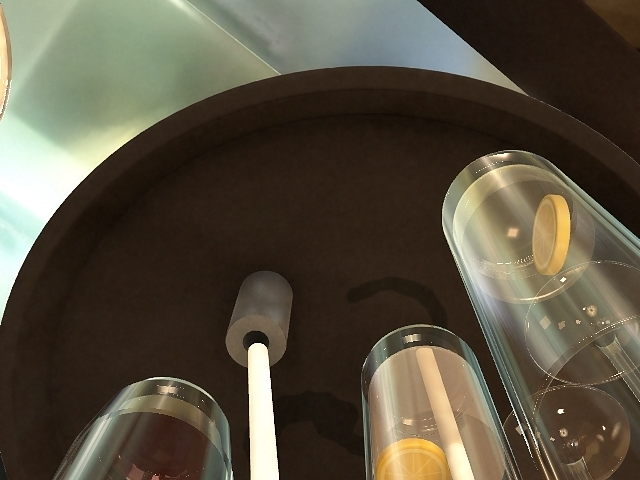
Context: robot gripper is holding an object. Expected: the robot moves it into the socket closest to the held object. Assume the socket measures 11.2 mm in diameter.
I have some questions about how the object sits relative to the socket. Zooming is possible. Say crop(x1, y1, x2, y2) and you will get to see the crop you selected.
crop(210, 310, 310, 410)
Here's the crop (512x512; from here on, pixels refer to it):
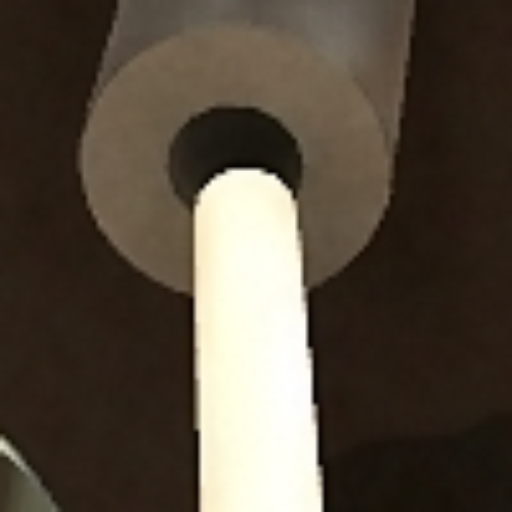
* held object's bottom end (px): (245, 215)
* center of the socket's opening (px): (235, 167)
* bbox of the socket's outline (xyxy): [165, 105, 304, 227]
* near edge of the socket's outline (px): (247, 105)
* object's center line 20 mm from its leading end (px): (251, 324)
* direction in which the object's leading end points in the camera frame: [-0.10, -0.26, 0.96]
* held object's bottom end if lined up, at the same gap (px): (224, 215)
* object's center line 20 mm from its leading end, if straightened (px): (218, 345)
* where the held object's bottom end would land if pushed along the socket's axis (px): (254, 166)

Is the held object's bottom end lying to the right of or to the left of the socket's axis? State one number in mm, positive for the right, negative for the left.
1.5

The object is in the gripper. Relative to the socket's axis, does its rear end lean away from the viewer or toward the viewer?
toward

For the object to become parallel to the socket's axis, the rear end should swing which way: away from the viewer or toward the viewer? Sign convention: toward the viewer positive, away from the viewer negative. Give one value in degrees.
-6

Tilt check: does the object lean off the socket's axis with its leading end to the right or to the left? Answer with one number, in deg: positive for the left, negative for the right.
6

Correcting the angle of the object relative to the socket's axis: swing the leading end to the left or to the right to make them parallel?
right
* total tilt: 8°
